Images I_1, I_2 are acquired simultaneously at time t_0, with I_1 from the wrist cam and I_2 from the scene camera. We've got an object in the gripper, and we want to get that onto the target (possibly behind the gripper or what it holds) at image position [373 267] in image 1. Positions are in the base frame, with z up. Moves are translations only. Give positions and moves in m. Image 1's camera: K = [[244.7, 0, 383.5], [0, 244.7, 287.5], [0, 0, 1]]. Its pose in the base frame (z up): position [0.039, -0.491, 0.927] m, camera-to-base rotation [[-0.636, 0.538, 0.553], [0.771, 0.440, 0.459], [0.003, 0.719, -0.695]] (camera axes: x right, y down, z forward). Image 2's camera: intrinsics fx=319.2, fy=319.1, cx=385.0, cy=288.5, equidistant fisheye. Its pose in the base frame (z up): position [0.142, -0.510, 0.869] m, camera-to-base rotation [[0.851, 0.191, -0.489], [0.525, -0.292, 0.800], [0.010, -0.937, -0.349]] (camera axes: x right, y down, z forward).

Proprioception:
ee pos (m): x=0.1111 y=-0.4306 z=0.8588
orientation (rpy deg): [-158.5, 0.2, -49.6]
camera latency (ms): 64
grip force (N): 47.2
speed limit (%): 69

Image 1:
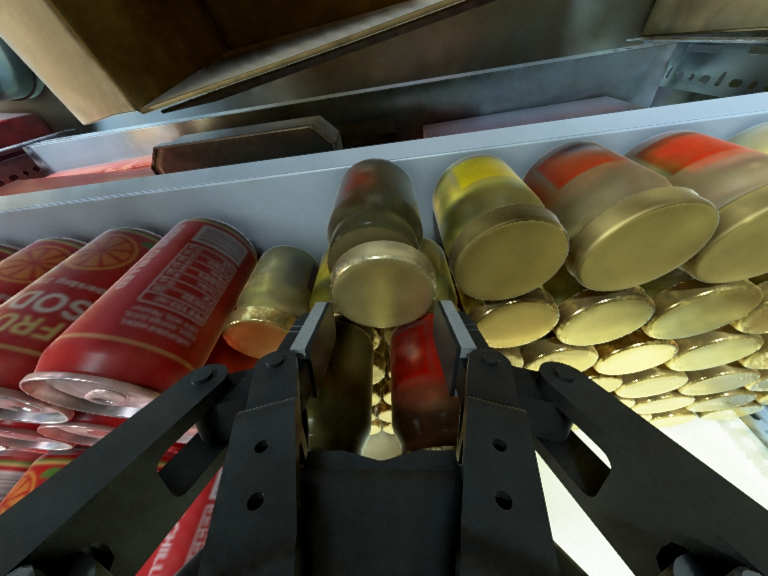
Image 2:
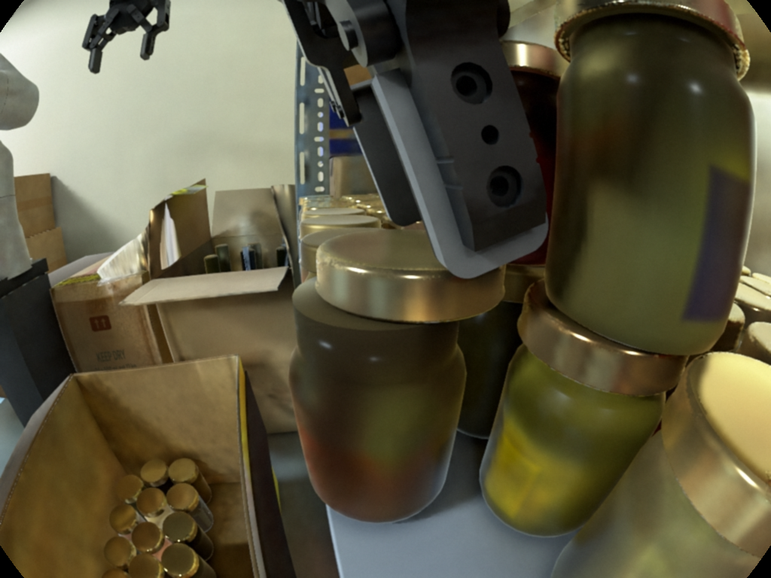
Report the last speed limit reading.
69%

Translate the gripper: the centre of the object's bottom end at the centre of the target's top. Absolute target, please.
x=0.1064 y=-0.4401 z=0.8584

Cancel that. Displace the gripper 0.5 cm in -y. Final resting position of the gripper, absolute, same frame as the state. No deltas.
x=0.1111 y=-0.4356 z=0.8588
